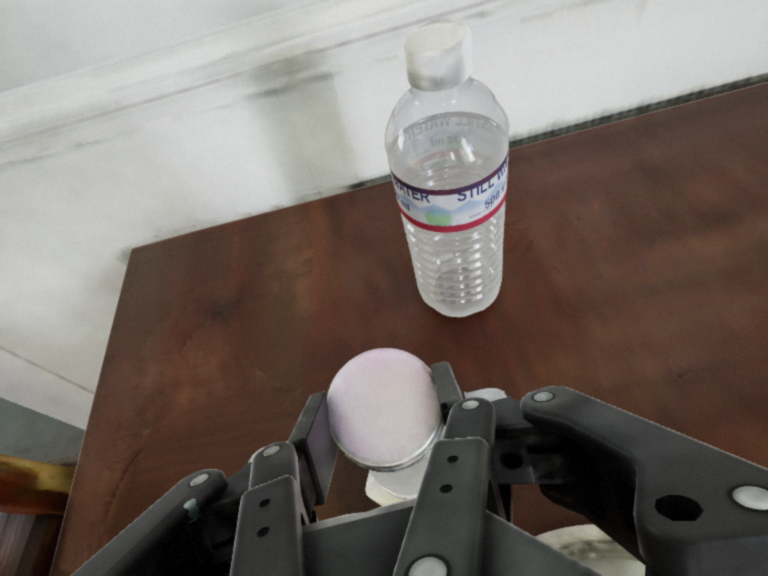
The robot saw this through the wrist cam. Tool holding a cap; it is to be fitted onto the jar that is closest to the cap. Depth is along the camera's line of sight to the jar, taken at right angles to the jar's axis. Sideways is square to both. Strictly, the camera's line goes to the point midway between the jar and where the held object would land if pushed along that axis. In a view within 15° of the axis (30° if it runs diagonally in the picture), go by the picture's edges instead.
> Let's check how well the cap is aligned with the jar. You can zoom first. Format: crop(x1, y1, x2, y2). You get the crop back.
crop(300, 340, 520, 560)
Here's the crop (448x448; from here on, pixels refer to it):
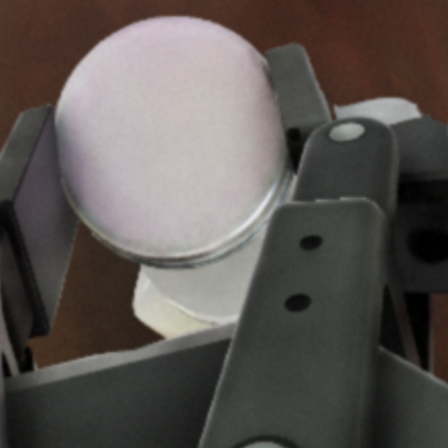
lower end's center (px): [177, 142]
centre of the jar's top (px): [220, 214]
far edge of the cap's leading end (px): [121, 45]
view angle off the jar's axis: 16.6°
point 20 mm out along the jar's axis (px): [205, 186]
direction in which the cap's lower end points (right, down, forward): [0.17, 0.46, 0.87]
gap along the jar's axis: 26.4 mm
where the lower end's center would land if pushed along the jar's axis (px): [200, 183]
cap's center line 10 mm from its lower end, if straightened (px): [166, 123]
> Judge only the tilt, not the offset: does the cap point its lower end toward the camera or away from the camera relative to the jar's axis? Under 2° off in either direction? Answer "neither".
away
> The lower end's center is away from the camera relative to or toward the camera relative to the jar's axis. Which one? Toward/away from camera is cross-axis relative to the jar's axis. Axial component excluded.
away
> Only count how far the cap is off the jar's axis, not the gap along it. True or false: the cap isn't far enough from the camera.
False
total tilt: 6.9°
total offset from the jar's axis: 7.8 mm
